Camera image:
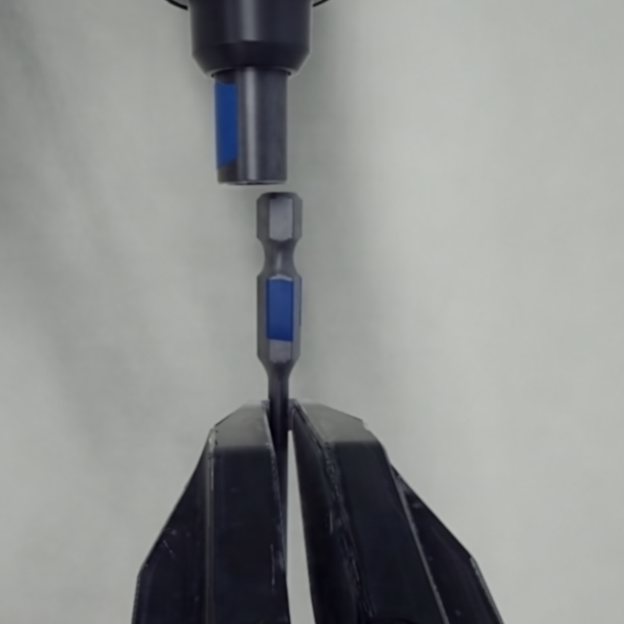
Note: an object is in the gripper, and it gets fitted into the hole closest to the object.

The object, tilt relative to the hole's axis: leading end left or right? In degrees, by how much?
right, 0.5°
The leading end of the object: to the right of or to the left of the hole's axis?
right
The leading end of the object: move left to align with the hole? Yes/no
yes
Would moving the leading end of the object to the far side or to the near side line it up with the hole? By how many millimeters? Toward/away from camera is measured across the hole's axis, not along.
Can't tell exactly from this view: probably between 14 mm to the near side and 3 mm to the far side. I'd look again from closer, or from another side.
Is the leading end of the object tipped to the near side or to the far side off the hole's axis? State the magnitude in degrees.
far side, 1.3°
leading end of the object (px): (279, 192)
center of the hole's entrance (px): (252, 184)
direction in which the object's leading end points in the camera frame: [-0.01, -0.97, -0.24]
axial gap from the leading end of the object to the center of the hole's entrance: 1 mm
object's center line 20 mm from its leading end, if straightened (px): (279, 322)
